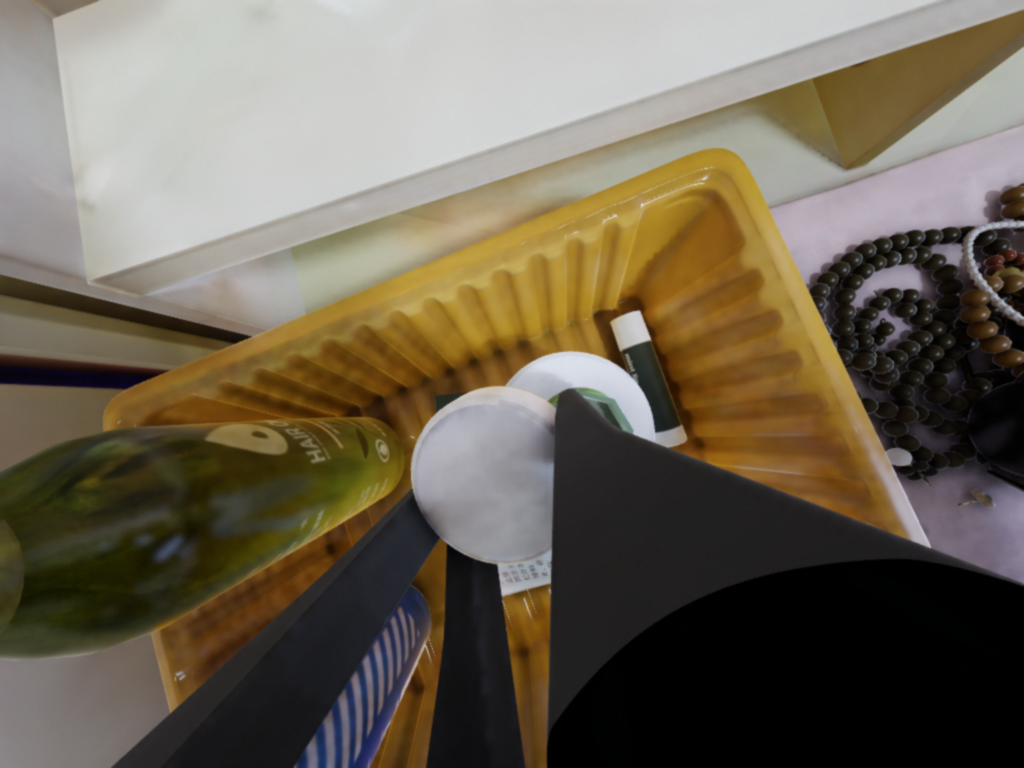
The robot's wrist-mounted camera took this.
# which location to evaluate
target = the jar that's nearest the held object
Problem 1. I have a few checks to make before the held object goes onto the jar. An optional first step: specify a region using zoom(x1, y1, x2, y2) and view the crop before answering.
zoom(270, 210, 700, 640)
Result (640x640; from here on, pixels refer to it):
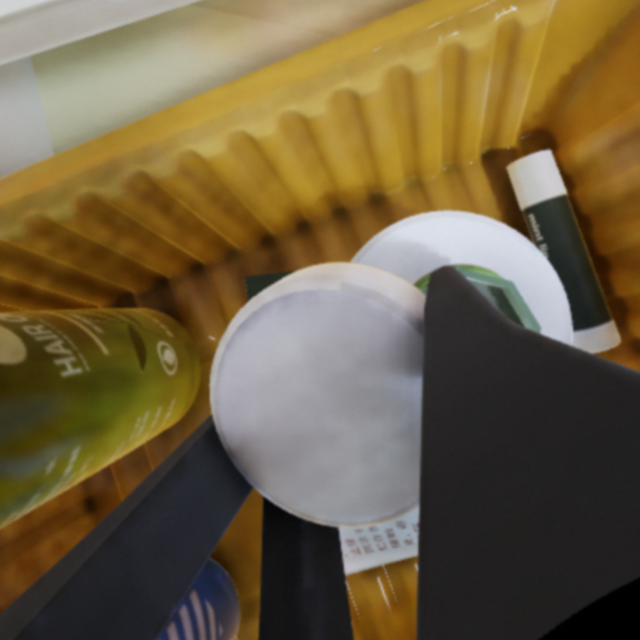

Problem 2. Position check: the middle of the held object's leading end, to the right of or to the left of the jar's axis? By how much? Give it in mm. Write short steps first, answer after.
Leading end at (347, 377), jar at (471, 337)
Gap along the axis ≈ 28.6 mm
Pushed straight on, it lands at (364, 353)
Its miss has a component of 107.3 px to the left
Scale that way ≈ 5.22 px/mm
Offset = 107.3 / 5.22 = 20.6 mm
Final answer: left, 20.6 mm

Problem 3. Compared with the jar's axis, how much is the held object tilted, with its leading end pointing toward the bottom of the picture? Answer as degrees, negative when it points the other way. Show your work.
Leading end at (347, 377)
10 mm back along its center line: (327, 410)
If it were straight, that would be at (338, 391)
The difference has a component of 19.7 px toward the bottom of the picture
At about 8.84 px/mm, that's 19.7 / 8.84 = 2.2 mm
Its back end leans asin(2.2 / 10) = 13° that way, so its leading end points toward the top of the picture
Final answer: -13

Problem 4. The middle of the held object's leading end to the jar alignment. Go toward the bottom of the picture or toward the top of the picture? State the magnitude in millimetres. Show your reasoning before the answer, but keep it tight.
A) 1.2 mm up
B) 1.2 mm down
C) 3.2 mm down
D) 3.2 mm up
Leading end at (347, 377), jar at (471, 337)
Gap along the axis ≈ 28.6 mm
Pushed straight on, it lands at (364, 353)
Its miss has a component of 16.9 px toward the bottom of the picture
Scale that way ≈ 5.25 px/mm
Offset = 16.9 / 5.25 = 3.2 mm
Final answer: D

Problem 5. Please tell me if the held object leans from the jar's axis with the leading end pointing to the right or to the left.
right

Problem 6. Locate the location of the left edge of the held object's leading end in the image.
(238, 370)

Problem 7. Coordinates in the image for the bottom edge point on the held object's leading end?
(353, 487)

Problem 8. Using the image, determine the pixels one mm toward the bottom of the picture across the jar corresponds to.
5.3

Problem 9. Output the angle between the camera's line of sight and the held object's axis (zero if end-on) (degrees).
26 deg

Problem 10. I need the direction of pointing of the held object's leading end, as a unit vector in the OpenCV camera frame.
[0.22, -0.15, 0.97]
